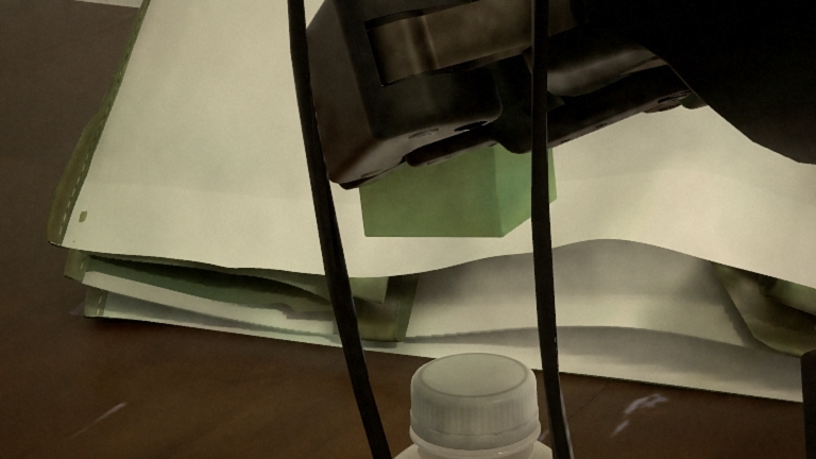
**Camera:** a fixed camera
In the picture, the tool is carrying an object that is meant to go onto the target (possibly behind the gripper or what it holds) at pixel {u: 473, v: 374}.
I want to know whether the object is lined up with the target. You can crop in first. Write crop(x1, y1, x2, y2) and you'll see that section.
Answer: crop(270, 19, 710, 459)
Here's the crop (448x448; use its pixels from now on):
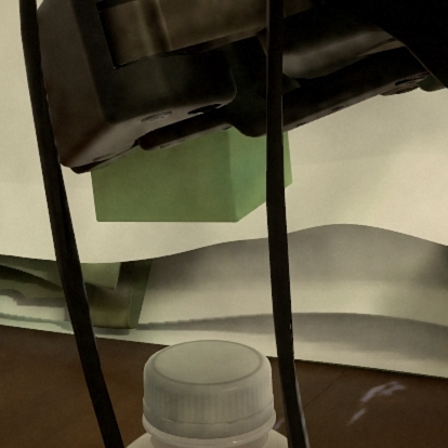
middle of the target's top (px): (207,361)
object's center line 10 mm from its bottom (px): (191,156)
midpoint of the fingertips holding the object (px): (163,104)
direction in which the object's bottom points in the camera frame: [0.11, 0.96, 0.24]
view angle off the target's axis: 66.1°

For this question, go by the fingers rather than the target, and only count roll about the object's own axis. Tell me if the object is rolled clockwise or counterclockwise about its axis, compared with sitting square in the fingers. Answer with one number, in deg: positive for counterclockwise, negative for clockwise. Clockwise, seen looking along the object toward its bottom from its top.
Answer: 33.1

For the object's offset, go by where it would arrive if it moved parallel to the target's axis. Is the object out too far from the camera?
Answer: No

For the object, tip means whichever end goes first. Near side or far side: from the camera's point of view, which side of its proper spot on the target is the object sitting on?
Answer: Near side

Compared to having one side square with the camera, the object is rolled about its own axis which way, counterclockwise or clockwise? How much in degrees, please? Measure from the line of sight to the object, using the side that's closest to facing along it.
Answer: 24.8° clockwise

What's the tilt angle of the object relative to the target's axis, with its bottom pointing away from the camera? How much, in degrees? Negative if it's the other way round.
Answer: -5.9

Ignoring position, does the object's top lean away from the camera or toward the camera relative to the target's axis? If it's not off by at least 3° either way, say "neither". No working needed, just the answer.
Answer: away
